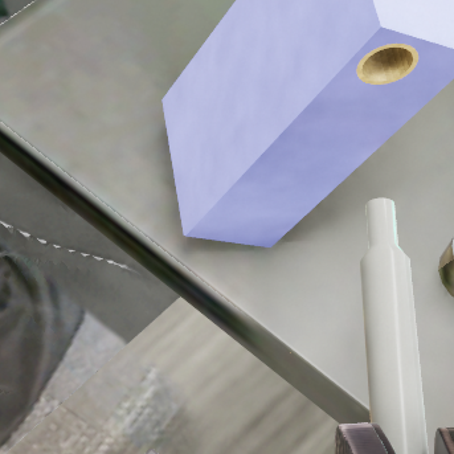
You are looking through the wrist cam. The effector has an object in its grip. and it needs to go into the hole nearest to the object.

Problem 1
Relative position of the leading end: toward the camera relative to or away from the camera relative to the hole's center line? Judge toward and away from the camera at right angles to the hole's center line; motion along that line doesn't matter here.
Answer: away
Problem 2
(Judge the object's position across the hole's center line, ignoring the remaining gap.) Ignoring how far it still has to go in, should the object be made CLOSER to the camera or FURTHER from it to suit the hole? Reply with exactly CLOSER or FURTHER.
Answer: CLOSER
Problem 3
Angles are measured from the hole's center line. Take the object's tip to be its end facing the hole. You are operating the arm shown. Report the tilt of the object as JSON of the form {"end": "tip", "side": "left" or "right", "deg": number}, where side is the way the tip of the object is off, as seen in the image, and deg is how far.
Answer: {"end": "tip", "side": "right", "deg": 9}
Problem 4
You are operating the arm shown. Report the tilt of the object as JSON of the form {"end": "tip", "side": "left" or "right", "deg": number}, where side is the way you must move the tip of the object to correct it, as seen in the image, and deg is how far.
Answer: {"end": "tip", "side": "left", "deg": 9}
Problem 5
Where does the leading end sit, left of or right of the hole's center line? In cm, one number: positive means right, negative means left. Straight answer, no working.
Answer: -0.99
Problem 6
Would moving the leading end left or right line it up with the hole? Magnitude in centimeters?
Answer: right, 0.99 cm
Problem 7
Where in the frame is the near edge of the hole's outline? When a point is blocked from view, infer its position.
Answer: (383, 49)
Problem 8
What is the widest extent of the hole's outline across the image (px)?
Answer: 53 px
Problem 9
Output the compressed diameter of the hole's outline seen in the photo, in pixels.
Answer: 31 px
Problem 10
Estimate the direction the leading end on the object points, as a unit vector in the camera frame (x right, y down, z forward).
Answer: [-0.01, -0.89, 0.45]
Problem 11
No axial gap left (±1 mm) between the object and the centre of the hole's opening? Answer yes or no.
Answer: no
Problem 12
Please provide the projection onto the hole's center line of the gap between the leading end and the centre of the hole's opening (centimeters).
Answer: 3.27 cm
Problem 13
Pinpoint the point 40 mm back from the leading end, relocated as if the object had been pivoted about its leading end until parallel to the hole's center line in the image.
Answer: (430, 385)
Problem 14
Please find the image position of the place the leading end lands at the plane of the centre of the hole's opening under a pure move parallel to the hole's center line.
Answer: (345, 81)
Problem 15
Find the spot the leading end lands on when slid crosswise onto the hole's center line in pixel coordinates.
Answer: (425, 188)
